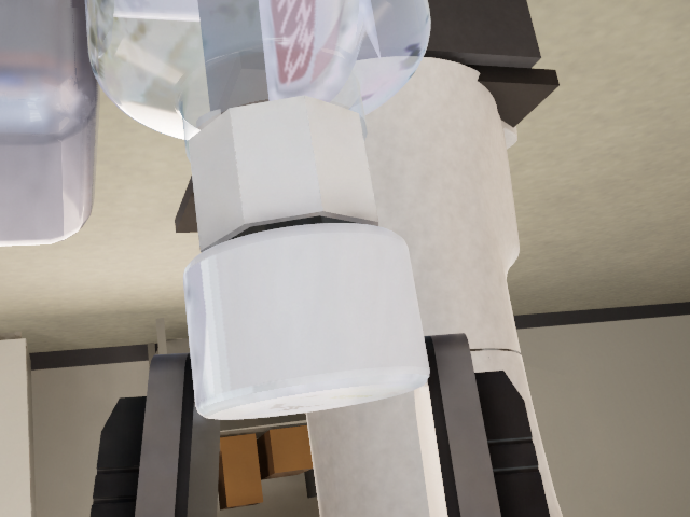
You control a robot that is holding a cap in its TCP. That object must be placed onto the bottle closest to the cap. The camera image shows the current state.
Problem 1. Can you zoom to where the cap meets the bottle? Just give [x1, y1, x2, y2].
[180, 140, 480, 440]
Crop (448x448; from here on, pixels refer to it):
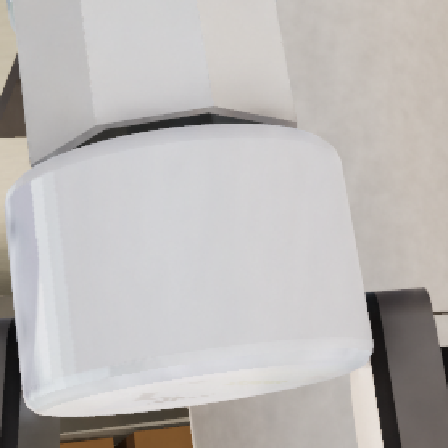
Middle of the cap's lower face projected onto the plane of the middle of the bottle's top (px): (170, 162)
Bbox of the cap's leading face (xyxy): [3, 117, 337, 218]
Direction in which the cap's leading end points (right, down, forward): [-0.15, -0.95, 0.26]
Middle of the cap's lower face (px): (172, 174)
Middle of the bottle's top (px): (171, 162)
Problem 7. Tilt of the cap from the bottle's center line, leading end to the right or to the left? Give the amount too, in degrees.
0 deg
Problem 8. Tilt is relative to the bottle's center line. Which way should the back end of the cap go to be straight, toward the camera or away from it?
Toward the camera, by 3°.
